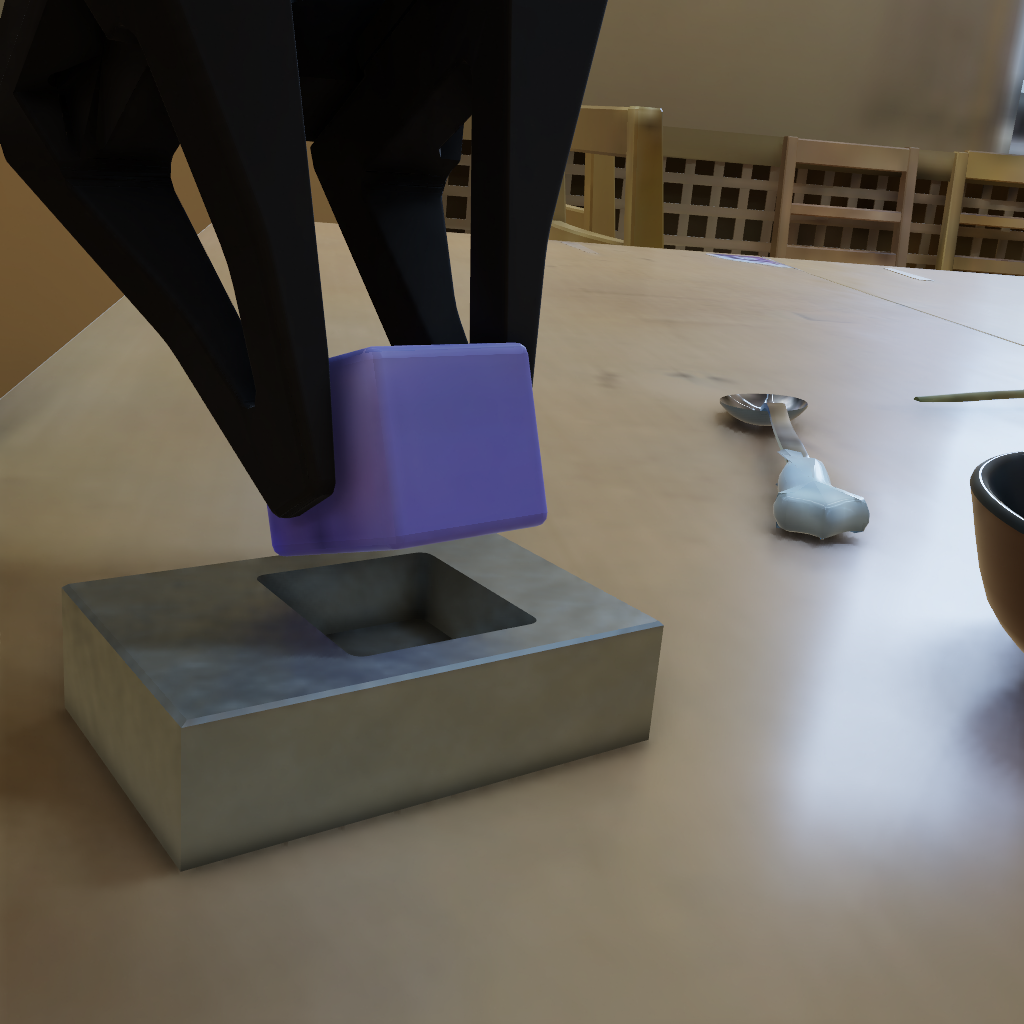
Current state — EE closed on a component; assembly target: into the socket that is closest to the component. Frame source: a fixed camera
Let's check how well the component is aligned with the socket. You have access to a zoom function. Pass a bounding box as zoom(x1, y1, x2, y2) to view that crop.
zoom(110, 170, 730, 790)
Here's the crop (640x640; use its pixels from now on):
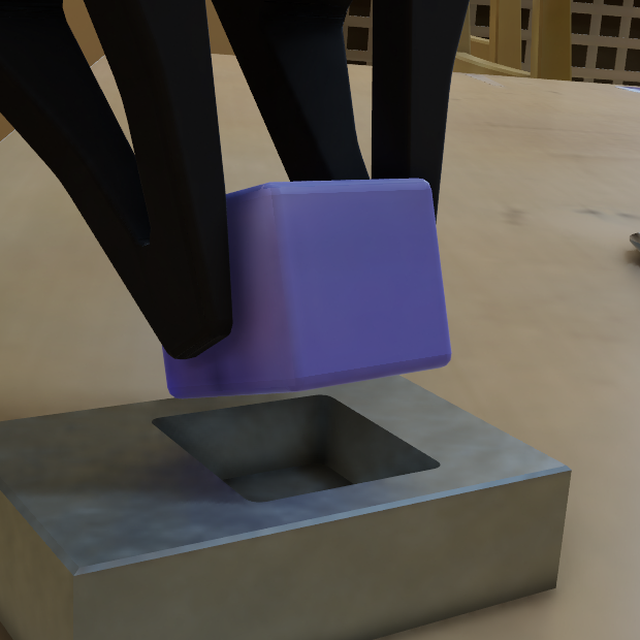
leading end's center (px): (310, 383)
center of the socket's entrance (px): (293, 442)
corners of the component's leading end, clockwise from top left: (164, 401), (323, 375), (458, 365), (293, 393)
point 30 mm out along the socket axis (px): (306, 232)
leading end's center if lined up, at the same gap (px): (297, 384)
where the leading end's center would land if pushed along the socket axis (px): (306, 441)
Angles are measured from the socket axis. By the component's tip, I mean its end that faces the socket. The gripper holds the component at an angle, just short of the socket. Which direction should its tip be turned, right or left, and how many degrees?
Left, 11 degrees
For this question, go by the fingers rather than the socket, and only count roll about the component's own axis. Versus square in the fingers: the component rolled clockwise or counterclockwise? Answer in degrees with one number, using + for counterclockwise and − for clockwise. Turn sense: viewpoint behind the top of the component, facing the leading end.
8
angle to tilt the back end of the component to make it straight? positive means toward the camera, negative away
+16°
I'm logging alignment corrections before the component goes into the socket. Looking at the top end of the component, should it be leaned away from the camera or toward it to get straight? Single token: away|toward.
toward
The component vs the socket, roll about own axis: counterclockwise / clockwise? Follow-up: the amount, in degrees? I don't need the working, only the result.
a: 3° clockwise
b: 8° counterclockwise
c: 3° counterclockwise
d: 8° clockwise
b
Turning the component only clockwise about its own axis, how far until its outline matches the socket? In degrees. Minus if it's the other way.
8
